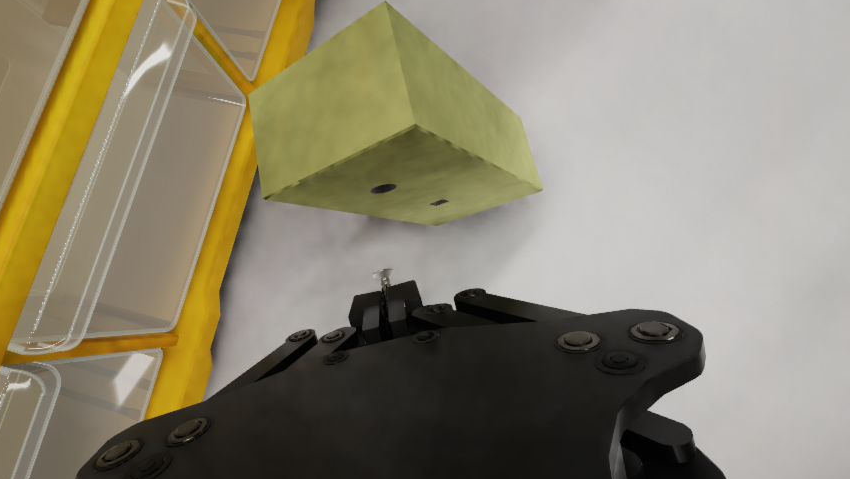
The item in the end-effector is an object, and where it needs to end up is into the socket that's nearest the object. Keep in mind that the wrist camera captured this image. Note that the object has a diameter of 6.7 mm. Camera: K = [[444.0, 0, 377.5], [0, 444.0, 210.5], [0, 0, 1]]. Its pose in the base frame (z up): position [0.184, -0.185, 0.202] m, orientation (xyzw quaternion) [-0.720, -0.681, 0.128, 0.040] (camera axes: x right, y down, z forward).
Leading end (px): [383, 271]
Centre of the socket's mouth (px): [383, 188]
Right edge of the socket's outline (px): [395, 186]
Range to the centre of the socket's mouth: 14.2 cm
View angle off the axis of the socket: 73°
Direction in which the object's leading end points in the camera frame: [-0.21, -0.91, 0.35]
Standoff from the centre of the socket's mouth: 25.3 mm
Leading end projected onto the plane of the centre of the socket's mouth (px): [367, 194]
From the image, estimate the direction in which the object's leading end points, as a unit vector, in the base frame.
[-0.98, -0.19, -0.09]
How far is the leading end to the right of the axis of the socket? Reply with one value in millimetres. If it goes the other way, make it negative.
-5.5
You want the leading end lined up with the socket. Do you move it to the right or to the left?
Right
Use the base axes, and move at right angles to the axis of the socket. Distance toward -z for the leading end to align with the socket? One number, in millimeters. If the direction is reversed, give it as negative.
-2.2
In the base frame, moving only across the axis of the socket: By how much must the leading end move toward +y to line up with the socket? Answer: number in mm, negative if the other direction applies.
5.6
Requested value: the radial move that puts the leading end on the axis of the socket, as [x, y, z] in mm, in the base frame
[-0.9, 5.6, 2.2]
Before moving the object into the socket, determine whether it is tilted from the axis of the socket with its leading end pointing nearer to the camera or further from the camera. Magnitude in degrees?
6° further
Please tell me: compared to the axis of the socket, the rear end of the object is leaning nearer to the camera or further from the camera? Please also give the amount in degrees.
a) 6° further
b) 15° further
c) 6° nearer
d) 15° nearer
c
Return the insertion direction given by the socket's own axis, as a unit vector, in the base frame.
[-0.99, -0.16, 0.00]
